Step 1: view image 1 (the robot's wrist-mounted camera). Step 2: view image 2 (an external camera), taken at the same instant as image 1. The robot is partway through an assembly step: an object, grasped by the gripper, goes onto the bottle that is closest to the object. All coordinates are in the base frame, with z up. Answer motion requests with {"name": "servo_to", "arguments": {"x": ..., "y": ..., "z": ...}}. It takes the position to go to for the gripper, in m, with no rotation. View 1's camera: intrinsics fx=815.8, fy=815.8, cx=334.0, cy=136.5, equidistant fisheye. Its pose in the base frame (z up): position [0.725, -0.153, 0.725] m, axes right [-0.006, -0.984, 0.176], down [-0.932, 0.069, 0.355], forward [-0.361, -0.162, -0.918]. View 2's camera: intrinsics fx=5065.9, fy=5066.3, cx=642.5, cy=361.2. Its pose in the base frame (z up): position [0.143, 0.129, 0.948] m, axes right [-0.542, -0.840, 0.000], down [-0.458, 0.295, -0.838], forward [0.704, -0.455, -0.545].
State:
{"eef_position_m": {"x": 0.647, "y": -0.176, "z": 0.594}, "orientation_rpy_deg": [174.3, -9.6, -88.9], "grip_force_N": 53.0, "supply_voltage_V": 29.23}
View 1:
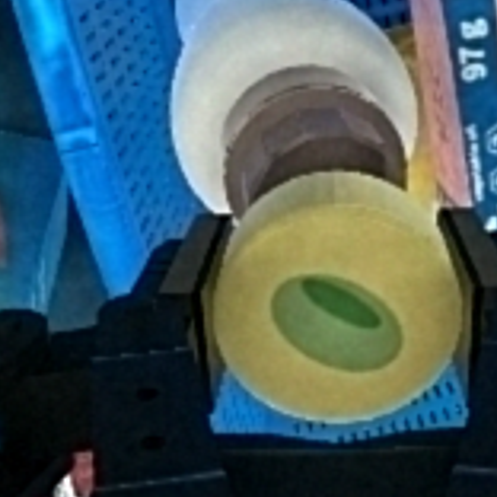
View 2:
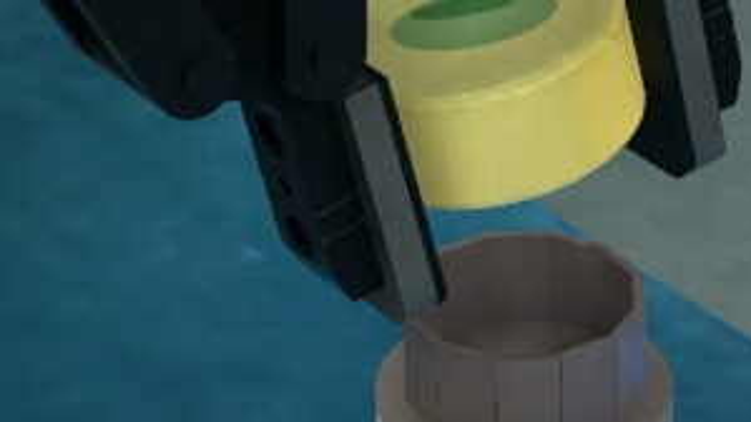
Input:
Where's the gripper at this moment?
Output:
{"x": 0.647, "y": -0.176, "z": 0.594}
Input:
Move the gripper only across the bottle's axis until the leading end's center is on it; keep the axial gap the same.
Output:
{"name": "servo_to", "arguments": {"x": 0.647, "y": -0.179, "z": 0.594}}
